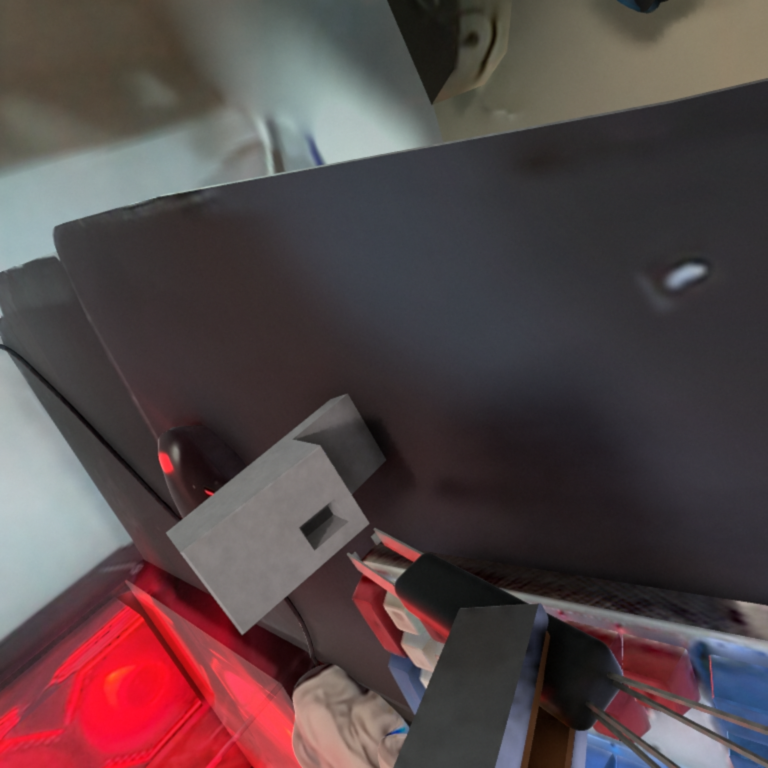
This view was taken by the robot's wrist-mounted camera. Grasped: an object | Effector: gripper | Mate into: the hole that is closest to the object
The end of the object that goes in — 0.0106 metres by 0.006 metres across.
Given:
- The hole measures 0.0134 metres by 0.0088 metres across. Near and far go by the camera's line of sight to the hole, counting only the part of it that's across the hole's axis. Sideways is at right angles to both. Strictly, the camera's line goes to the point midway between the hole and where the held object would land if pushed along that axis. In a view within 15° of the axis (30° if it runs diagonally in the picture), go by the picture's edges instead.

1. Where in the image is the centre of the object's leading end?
x=365, y=548
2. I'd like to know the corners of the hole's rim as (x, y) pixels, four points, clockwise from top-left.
x=298, y=527, x=334, y=498, x=348, y=521, x=314, y=550
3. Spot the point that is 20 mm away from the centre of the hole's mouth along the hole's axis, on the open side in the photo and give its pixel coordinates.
x=353, y=539
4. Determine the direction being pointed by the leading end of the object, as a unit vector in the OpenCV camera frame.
[-0.47, -0.02, 0.88]
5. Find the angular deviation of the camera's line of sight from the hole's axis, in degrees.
26
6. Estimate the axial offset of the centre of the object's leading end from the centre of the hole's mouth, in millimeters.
15.4
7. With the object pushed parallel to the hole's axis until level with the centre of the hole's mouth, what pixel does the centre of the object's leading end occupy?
x=342, y=536
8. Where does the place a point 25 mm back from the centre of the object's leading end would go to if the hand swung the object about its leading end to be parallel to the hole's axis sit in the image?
x=413, y=572
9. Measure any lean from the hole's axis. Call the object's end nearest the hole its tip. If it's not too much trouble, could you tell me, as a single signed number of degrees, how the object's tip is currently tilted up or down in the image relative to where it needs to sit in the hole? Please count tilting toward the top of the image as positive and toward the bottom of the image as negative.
+2°
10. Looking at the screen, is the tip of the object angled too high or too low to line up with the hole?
Too high
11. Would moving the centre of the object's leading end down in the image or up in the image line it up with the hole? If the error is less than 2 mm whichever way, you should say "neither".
neither
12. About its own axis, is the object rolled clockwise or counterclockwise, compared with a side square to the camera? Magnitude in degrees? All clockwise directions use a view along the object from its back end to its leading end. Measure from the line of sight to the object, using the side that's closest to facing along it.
20° clockwise
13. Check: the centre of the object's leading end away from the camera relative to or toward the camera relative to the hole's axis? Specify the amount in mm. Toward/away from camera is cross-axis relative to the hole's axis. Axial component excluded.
7.1 mm away
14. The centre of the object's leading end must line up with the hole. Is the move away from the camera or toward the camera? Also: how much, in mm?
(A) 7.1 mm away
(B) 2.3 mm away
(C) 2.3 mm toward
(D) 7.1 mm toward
D
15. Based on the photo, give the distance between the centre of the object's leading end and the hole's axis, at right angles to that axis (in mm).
7.2
